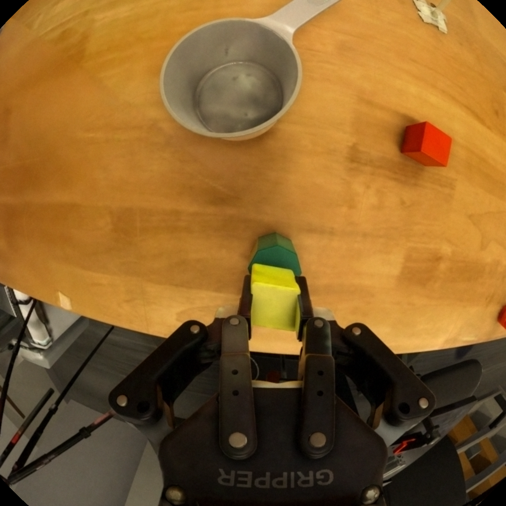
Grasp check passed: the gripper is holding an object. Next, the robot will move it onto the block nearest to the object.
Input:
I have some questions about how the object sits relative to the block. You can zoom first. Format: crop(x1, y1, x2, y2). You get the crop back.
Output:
crop(220, 220, 350, 350)
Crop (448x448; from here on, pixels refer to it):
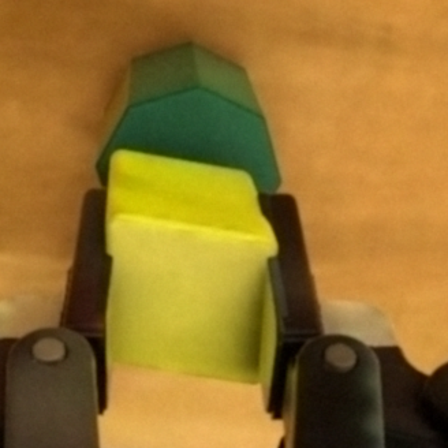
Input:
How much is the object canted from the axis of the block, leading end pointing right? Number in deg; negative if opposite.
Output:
-1
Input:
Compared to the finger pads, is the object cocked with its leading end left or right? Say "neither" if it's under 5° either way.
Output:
neither
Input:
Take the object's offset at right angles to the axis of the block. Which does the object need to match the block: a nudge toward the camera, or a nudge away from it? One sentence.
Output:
It needs a nudge toward the camera.
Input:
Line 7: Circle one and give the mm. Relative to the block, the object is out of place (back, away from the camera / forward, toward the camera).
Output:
Back, away from the camera, 7.2 mm
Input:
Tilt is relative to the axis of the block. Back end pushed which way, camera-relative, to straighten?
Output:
Away from the camera.
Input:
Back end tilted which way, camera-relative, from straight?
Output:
Toward the camera.
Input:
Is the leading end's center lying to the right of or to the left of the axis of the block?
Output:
Left
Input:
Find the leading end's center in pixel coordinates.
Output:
(179, 226)
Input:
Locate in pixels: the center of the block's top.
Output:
(189, 176)
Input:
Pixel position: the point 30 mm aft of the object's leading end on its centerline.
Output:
(188, 295)
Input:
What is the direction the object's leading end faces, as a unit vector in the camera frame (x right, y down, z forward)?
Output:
[0.03, -0.27, 0.96]
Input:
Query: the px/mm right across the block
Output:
4.7
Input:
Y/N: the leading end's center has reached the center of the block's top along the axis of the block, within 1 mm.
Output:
No
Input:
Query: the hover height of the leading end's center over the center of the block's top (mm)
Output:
8.5 mm
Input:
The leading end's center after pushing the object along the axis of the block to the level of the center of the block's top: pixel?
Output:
(178, 207)
